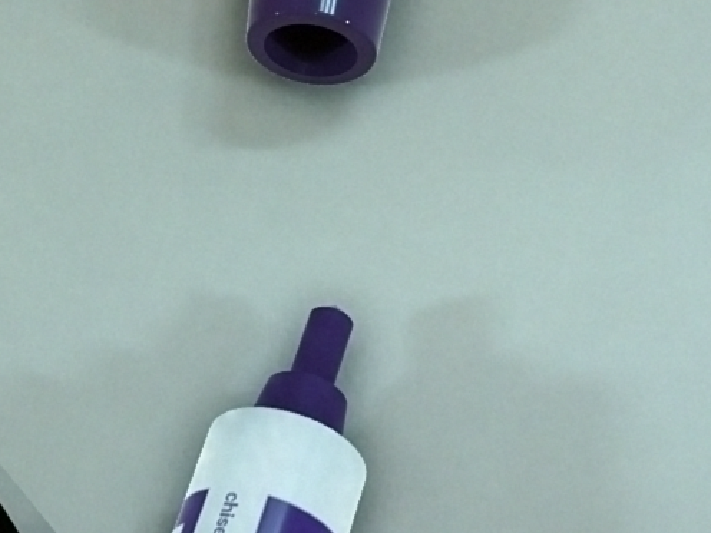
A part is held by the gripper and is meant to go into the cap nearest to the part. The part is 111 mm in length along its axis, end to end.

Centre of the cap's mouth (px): (310, 51)
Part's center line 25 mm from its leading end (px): (272, 500)
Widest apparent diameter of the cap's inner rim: 96 px
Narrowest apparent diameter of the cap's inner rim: 51 px
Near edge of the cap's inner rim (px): (314, 24)
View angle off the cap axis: 57.7°
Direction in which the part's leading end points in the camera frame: [0.29, -0.78, 0.56]
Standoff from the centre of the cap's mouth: 31.4 mm
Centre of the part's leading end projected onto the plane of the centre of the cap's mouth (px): (372, 65)
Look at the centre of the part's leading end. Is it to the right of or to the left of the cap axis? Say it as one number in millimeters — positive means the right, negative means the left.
7.4
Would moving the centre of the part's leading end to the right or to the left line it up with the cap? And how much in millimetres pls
Left, 7.4 mm
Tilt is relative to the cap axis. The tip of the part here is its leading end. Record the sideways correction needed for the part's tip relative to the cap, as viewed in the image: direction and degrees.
Left, 8.3°
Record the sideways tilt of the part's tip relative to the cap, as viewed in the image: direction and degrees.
Right, 8.3°
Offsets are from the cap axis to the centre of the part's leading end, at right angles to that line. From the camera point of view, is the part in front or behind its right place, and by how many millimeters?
Behind, 1.0 mm
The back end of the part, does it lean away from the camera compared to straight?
No
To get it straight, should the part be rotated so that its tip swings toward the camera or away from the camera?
Toward the camera
